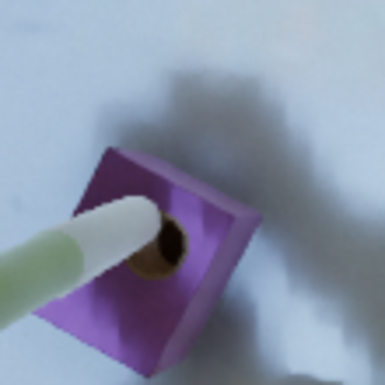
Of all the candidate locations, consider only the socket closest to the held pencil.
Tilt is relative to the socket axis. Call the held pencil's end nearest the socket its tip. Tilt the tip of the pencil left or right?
Right
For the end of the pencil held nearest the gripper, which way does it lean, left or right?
right
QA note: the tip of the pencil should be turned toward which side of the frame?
Right
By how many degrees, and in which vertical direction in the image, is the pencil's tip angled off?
4° up
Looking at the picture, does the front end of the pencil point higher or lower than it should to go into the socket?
higher
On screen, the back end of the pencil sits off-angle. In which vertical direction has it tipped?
Down
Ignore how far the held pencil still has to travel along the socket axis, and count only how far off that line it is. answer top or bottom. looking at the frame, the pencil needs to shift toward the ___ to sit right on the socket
bottom
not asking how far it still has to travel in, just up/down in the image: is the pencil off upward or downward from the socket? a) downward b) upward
b
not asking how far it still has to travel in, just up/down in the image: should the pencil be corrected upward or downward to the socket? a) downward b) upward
a
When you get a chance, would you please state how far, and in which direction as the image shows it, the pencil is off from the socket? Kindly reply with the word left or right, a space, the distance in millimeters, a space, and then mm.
left 1 mm
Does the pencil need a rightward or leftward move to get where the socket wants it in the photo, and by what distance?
Rightward, 1 mm
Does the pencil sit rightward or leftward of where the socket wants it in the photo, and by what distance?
Leftward, 1 mm
